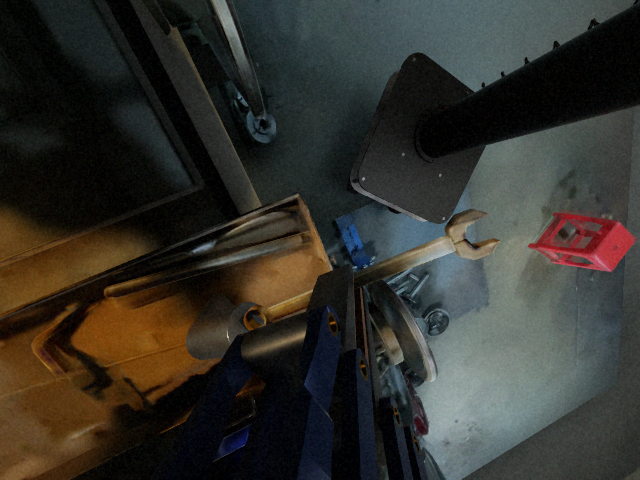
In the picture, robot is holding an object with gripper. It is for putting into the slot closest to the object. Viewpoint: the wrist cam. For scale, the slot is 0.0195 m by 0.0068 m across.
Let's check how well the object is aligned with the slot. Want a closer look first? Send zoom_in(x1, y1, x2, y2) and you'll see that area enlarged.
zoom_in(170, 240, 330, 400)
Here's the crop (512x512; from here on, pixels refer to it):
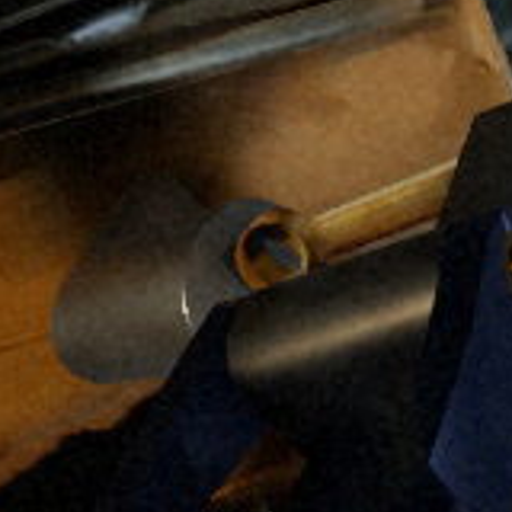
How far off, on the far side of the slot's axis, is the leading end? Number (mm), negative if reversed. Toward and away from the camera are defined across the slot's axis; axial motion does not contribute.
-6.2
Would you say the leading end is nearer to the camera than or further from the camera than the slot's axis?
Nearer
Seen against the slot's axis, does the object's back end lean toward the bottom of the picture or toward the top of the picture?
Up
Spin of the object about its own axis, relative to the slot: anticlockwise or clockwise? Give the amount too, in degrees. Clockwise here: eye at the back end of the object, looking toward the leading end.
Clockwise, 8.7 degrees
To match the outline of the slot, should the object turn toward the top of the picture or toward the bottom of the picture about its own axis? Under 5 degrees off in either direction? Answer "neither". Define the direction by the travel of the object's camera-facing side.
Down
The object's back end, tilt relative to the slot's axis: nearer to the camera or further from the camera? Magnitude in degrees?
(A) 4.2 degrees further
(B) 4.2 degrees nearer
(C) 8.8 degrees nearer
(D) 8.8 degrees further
D
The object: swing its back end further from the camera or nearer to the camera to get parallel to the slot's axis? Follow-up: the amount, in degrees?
Nearer, 8.8 degrees
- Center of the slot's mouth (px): (254, 276)
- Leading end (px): (249, 267)
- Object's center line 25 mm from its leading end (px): (339, 231)
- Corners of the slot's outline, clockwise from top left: (238, 235), (287, 292), (271, 317), (220, 258)
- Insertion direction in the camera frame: [-0.82, 0.35, 0.45]
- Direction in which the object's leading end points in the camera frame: [-0.86, 0.43, 0.28]
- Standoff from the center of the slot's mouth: 6.5 mm
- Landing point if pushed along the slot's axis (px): (231, 272)
